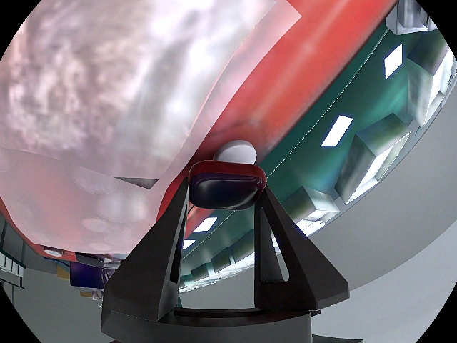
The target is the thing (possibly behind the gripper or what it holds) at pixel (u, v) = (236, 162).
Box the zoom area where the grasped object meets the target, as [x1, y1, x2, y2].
[150, 90, 300, 240]
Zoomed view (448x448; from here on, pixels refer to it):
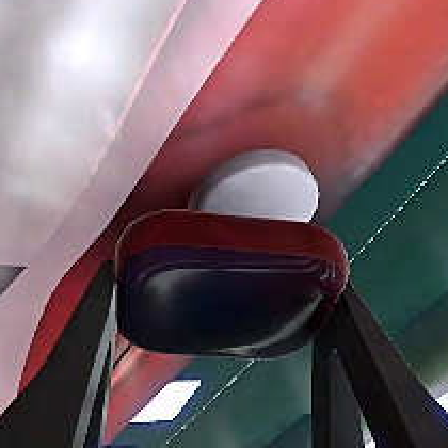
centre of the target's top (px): (258, 216)
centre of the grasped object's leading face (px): (224, 269)
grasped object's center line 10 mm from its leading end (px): (225, 310)
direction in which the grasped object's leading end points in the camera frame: [-0.04, -0.77, 0.64]
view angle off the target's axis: 51 degrees
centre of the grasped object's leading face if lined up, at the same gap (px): (276, 255)
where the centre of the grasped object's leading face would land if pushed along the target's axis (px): (209, 228)
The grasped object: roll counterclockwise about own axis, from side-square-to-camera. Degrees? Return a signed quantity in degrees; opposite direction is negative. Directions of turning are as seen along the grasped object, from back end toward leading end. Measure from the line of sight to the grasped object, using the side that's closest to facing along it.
-10
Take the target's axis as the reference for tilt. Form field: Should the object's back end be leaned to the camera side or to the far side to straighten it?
The back end should be leaned 5° to the far side.
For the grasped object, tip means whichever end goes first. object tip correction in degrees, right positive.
-14
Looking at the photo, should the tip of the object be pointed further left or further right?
It should be pointed further left.
